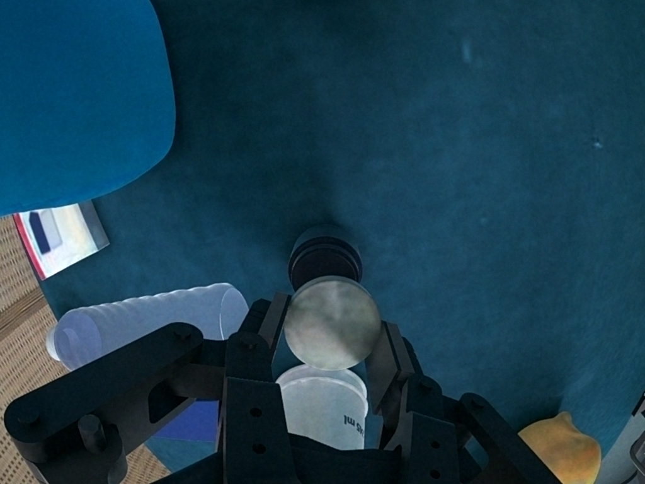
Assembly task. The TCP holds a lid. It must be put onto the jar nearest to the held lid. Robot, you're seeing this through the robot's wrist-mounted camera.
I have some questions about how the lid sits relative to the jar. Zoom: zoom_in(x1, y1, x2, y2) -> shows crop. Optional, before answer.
zoom_in(220, 200, 390, 370)
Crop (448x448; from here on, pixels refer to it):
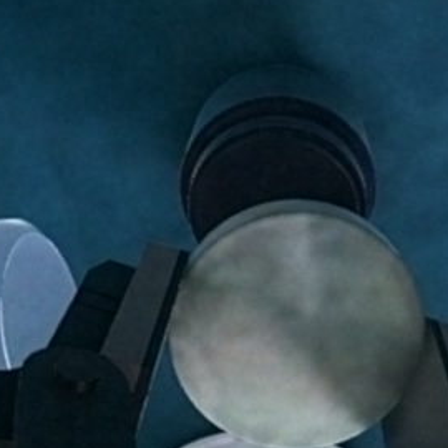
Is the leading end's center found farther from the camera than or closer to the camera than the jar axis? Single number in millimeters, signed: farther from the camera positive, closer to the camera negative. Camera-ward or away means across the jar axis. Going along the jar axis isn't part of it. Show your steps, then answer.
Leading end at (294, 316), jar at (277, 215)
Gap along the axis ≈ 26.0 mm
Pushed straight on, it lands at (294, 241)
Its miss has a component of 26.4 px farther from the camera
Scale that way ≈ 4.6 px/mm
Offset = 26.4 / 4.6 = 5.7 mm
Answer: 5.7
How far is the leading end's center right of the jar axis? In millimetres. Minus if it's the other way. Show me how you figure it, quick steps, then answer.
Leading end at (294, 316), jar at (277, 215)
Gap along the axis ≈ 26.0 mm
Pushed straight on, it lands at (294, 241)
Its miss has a component of 17.3 px right
Scale that way ≈ 5.22 px/mm
Offset = 17.3 / 5.22 = 3.3 mm
Answer: 3.3
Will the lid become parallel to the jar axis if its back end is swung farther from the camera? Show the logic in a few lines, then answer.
If it were straight, the lid would be seen about 34° from end-on
It's seen about 19° from end-on
Its back end leans 34 - 19 = 15° closer to the camera, so its leading end points farther from the camera
Answer: Yes
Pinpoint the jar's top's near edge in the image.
(277, 130)
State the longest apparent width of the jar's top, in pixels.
180 px
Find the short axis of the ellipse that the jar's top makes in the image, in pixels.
159 px
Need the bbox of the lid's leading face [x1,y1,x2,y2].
[174, 199, 414, 423]
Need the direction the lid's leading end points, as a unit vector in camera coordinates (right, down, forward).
[-0.02, -0.09, 1.00]
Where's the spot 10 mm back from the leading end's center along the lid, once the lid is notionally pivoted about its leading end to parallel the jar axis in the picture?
(295, 352)
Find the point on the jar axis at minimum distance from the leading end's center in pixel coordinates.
(274, 287)
